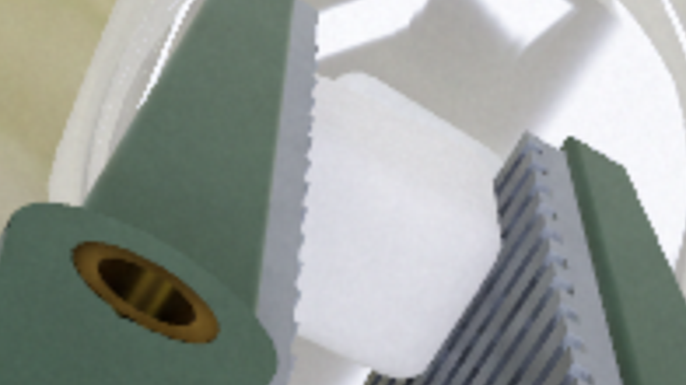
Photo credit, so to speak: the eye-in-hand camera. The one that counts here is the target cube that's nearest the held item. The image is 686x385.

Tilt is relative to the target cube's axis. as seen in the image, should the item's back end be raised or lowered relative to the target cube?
it should be raised.
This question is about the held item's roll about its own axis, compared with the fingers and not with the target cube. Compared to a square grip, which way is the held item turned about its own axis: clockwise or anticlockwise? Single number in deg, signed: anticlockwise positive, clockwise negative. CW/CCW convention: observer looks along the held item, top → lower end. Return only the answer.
3
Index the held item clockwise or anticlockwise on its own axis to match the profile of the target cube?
Clockwise
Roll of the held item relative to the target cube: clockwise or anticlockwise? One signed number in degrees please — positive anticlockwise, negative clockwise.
5
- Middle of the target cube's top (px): (379, 196)
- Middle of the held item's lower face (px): (357, 182)
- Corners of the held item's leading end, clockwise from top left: (296, 55), (500, 158), (416, 306), (215, 207)
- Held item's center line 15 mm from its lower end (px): (354, 261)
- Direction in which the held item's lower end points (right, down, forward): [0.03, -0.29, 0.96]
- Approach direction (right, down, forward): [0.01, 0.07, 1.00]
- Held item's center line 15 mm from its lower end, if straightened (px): (359, 174)
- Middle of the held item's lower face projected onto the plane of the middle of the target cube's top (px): (354, 192)
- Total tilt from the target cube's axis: 21 deg
